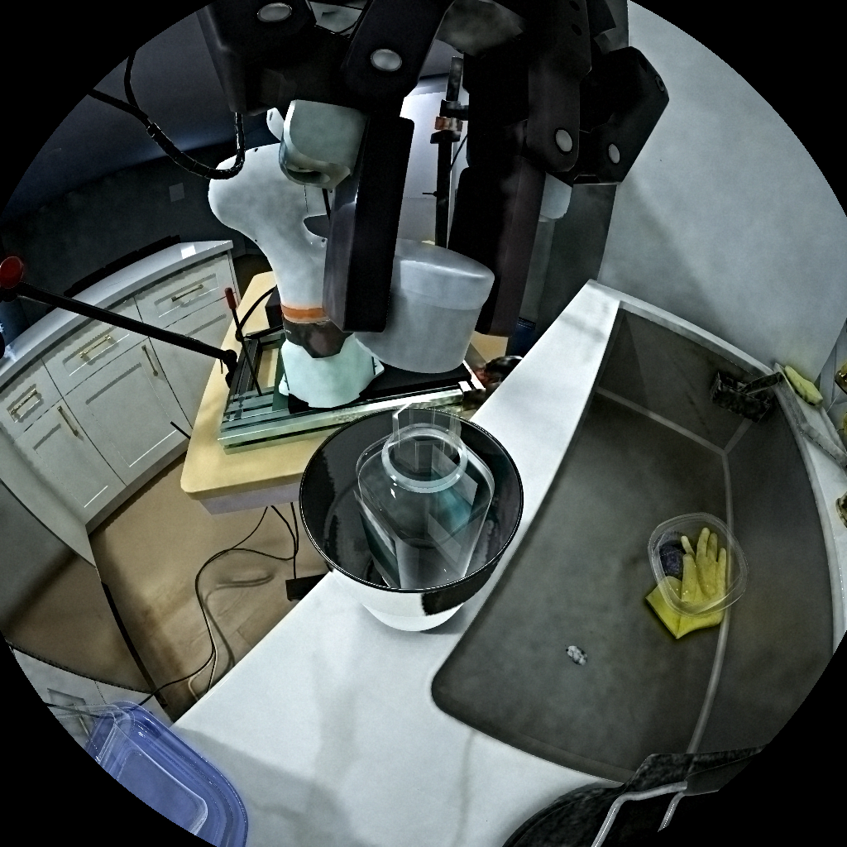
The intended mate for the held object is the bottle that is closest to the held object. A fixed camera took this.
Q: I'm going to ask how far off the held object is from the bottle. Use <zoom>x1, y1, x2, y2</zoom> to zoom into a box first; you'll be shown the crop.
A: <zoom>290, 180, 650, 540</zoom>
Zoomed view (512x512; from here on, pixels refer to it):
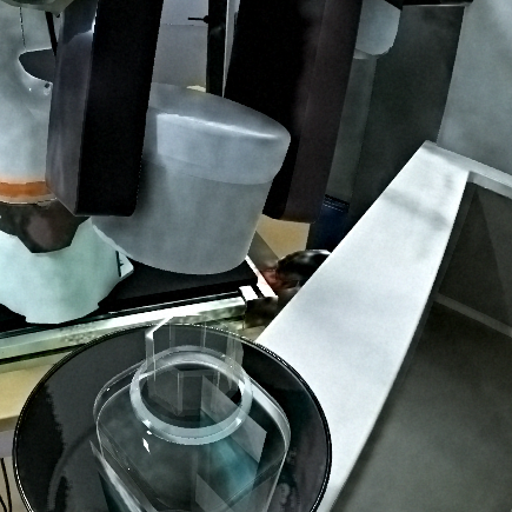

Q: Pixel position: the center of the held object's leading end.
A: [170, 229]

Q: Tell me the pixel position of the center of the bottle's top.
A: [193, 340]

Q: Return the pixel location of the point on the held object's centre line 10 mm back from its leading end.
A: [188, 166]

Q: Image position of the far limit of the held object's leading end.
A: [172, 198]

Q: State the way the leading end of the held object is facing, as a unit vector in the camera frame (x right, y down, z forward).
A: [-0.26, 0.73, 0.64]

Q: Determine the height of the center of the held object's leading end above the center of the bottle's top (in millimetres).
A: 23.1

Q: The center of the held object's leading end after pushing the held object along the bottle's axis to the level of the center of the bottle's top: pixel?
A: [170, 346]

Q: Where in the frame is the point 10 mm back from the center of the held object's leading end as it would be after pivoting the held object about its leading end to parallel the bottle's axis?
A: [170, 165]

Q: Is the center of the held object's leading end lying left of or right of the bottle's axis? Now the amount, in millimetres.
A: 4.0 mm left

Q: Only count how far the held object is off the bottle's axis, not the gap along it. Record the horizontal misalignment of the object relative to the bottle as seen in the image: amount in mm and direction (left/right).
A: 4.0 mm left

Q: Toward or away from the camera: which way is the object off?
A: Toward the camera

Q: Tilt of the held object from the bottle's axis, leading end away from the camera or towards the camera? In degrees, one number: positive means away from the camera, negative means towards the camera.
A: -2

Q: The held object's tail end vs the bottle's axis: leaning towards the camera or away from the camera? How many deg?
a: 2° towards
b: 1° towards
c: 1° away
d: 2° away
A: d

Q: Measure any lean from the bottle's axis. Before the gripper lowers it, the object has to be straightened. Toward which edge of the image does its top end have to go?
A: Left
